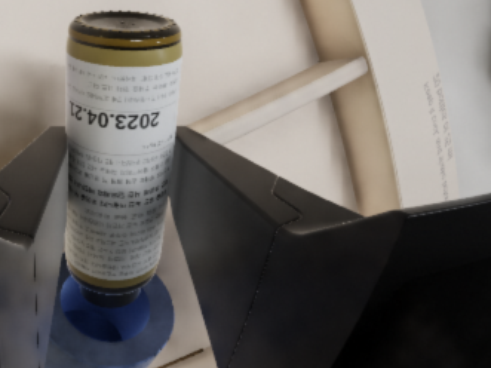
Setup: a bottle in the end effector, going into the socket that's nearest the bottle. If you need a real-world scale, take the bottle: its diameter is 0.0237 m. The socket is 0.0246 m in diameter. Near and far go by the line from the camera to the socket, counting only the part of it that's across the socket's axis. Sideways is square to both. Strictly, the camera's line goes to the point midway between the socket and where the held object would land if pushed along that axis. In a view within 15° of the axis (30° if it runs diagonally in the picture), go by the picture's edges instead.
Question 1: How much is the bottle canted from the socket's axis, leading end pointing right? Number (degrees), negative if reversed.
16
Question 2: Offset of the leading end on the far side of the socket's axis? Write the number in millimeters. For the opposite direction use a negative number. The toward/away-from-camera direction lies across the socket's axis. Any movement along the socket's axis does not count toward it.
3
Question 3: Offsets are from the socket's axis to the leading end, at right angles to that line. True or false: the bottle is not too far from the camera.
False
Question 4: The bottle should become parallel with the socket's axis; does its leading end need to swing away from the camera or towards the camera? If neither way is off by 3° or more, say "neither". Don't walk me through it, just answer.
Away
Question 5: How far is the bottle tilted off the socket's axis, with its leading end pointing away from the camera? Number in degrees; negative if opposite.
-6
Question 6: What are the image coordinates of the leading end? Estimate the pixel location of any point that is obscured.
(110, 286)
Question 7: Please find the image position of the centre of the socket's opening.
(106, 302)
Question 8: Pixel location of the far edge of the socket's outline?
(121, 271)
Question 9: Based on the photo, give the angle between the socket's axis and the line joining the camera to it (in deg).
37°
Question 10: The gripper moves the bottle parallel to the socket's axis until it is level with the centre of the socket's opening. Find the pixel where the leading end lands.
(106, 294)
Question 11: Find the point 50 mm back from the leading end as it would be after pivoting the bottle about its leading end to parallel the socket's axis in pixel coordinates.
(177, 141)
